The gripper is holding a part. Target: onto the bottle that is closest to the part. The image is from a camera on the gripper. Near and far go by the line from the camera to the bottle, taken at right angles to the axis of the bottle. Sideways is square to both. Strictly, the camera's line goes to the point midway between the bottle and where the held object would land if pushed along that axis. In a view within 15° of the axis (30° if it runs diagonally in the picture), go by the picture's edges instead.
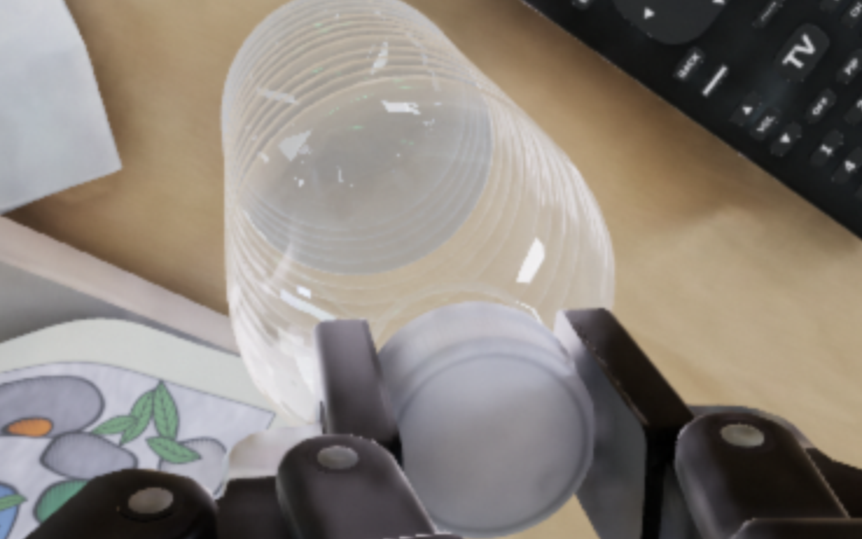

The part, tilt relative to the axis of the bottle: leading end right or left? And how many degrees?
1° left
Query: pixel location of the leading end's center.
[469, 404]
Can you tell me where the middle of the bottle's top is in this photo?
[458, 380]
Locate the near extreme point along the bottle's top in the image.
[420, 292]
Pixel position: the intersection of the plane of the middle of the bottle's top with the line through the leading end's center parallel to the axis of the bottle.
[458, 379]
